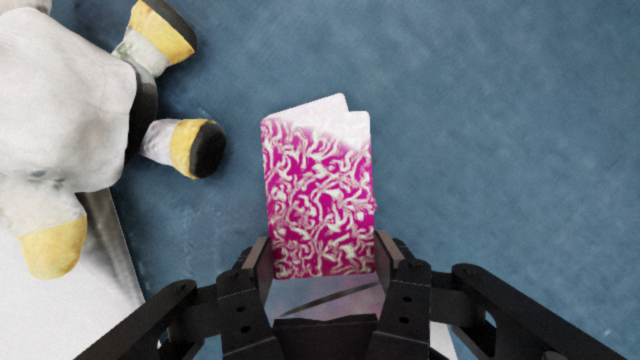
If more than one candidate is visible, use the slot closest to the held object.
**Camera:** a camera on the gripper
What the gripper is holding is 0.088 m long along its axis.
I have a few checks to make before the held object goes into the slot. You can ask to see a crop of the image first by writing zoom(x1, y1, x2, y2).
zoom(160, 40, 480, 360)
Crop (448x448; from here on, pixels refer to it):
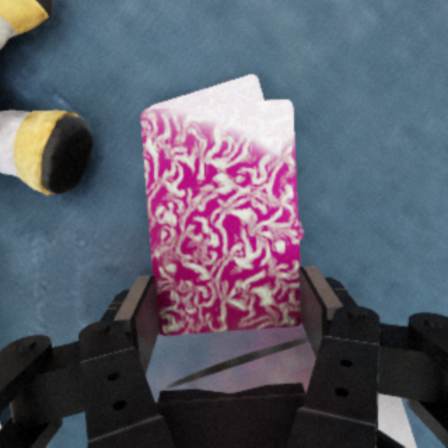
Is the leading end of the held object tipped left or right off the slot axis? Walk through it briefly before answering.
Leading end at (230, 331)
50 mm back along its center line: (222, 204)
If it were straight, that would be at (188, 211)
The difference has a component of 34.6 px right
At about 2.62 px/mm, that's 34.6 / 2.62 = 13.2 mm
Its tail end leans asin(13.2 / 50) = 15° that way, so its leading end points left
Answer: left
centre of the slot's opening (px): (241, 359)
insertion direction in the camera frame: [0.33, 0.94, 0.08]
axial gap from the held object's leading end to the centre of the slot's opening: 12.2 mm
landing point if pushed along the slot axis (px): (240, 359)
